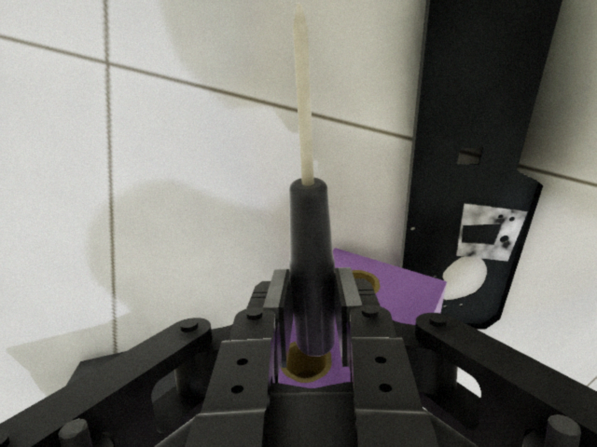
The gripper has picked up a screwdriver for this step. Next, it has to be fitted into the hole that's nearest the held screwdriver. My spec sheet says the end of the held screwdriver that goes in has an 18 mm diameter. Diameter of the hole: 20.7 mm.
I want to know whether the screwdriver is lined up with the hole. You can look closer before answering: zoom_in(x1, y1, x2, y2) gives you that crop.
zoom_in(220, 220, 420, 420)
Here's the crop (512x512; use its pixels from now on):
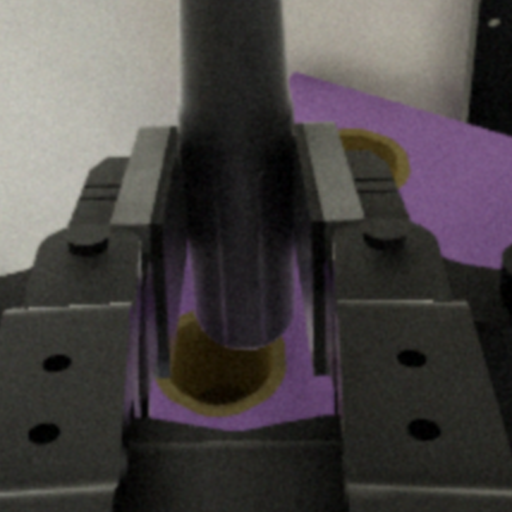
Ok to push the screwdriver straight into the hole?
No. Shift the screwdriver 5.1 mm to the left and 2.7 mm away from the viewer. Then slide it straight in.
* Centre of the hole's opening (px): (219, 356)
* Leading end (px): (245, 318)
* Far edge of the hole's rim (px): (217, 313)
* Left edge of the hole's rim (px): (164, 359)
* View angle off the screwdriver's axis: 40°
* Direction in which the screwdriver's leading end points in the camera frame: [0.06, 0.85, 0.53]
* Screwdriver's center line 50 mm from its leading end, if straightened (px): (236, 96)
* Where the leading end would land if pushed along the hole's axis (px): (247, 367)
